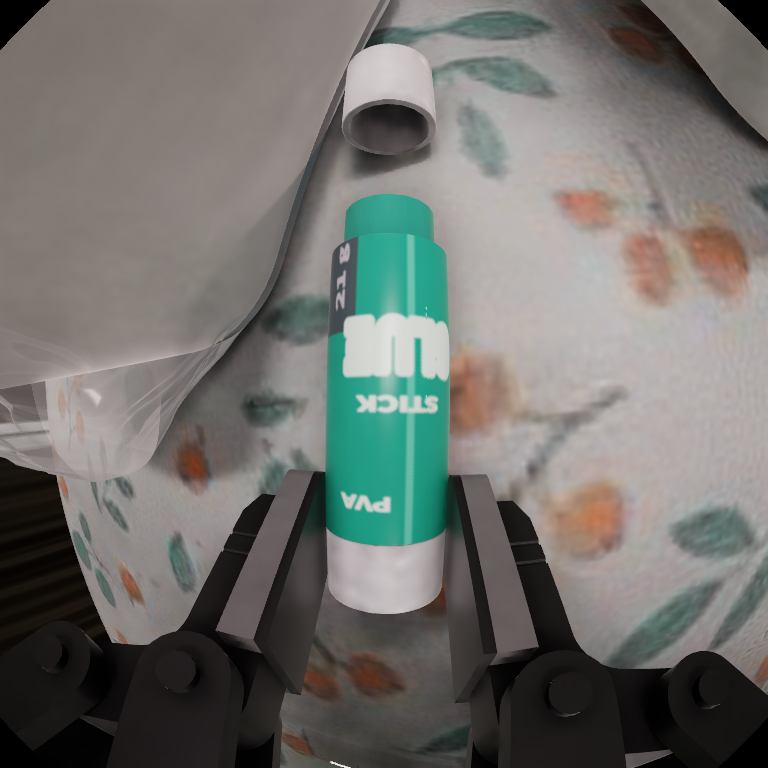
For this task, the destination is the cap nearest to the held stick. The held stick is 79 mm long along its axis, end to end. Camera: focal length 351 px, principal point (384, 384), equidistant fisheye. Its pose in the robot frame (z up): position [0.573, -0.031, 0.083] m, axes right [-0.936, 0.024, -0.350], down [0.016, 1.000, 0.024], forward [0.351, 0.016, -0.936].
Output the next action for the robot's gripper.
Tilt the held stick's back end 6° to the far side, pivoting on its leading end. Shift the held stick 3.1 mm to the far side. Then guide it straight in.
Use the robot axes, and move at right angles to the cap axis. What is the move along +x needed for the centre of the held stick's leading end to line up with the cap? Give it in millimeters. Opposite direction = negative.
1.2
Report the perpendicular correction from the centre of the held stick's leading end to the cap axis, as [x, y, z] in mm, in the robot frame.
[1.2, 0.0, -2.8]
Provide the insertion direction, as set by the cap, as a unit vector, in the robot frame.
[-0.04, -1.00, 0.00]
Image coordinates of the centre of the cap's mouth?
(389, 129)
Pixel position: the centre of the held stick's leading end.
(389, 217)
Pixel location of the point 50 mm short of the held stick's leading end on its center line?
(386, 452)
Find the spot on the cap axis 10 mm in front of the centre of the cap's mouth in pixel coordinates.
(389, 159)
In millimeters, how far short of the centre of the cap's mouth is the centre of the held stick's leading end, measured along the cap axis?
28.3 mm
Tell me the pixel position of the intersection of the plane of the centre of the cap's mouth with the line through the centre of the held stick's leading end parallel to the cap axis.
(389, 122)
